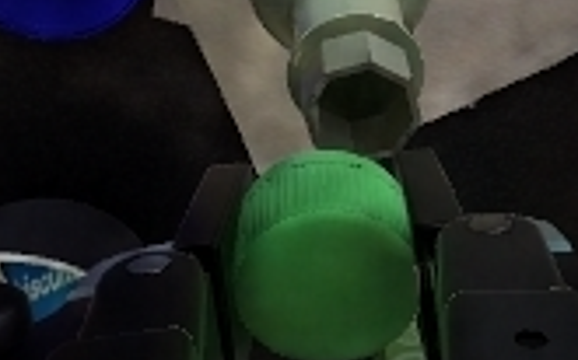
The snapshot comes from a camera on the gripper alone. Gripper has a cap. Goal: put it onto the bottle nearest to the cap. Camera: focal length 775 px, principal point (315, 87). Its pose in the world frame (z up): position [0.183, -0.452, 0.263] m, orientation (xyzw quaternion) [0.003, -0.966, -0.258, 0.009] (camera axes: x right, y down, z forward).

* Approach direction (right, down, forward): [-0.02, -0.50, 0.87]
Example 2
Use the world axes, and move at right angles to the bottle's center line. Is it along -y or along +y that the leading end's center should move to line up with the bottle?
-y
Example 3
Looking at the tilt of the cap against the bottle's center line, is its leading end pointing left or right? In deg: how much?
Left, 0.9°
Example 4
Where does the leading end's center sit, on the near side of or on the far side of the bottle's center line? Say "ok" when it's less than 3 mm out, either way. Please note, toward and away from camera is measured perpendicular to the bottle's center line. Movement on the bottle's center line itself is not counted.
Far side
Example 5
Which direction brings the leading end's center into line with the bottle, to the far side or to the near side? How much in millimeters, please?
Near side, 4.5 mm
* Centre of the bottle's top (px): (362, 114)
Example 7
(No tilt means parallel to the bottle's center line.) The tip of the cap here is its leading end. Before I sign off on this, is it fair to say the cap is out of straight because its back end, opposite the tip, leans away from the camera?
No
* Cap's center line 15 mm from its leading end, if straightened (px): (328, 300)
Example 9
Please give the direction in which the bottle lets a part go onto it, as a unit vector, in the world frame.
[0.00, 0.00, -1.00]
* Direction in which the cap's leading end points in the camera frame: [-0.02, -0.38, 0.92]
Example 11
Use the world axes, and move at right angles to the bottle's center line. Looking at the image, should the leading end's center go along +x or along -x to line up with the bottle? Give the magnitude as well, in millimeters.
-x, 7.0 mm
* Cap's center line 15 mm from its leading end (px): (328, 289)
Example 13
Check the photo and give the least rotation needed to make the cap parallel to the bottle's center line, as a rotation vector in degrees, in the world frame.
[-7, 0, 0]
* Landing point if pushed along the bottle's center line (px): (321, 139)
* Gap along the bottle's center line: 23.5 mm
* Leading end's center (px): (325, 227)
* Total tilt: 7.4°
